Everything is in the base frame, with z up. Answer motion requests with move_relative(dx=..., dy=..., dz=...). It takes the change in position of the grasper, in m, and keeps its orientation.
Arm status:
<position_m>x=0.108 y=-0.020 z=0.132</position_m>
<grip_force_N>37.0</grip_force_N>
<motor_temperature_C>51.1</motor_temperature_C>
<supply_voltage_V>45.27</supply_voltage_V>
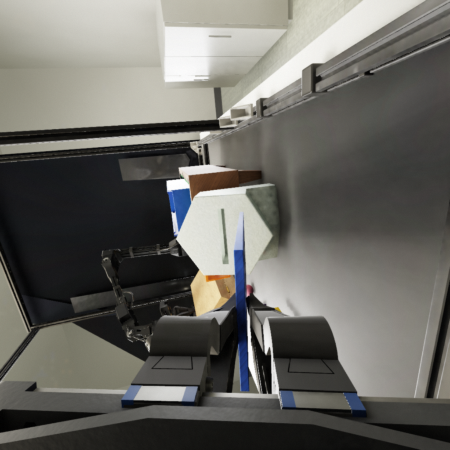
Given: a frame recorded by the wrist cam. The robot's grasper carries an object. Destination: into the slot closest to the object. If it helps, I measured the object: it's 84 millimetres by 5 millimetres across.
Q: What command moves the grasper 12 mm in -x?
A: move_relative(dx=-0.012, dy=0.000, dz=0.000)
